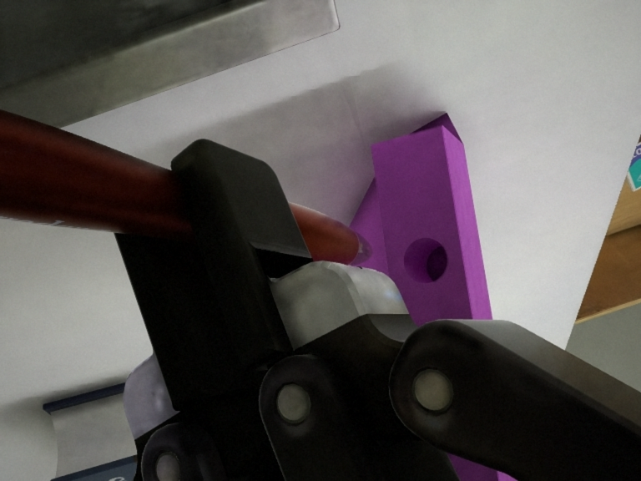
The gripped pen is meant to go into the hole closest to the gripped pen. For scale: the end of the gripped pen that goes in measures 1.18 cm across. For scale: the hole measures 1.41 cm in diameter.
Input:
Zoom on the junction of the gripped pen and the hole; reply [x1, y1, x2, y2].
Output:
[260, 80, 520, 340]
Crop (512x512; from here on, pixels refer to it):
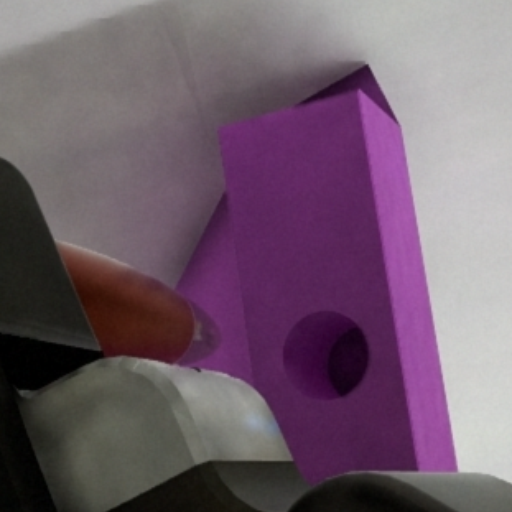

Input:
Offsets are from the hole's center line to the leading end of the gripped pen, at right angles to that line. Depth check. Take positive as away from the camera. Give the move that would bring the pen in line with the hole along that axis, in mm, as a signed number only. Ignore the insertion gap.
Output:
-5.6

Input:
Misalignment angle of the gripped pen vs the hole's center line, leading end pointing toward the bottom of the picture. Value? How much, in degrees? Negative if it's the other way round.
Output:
+1

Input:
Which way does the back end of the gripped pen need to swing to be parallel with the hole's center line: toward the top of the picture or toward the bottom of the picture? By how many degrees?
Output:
1° down
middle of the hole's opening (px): [324, 355]
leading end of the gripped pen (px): [209, 339]
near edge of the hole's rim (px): [367, 365]
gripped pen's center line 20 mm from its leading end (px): [143, 323]
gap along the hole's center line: 32.1 mm
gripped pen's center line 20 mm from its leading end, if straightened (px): [145, 325]
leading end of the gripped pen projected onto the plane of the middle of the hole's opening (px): [289, 357]
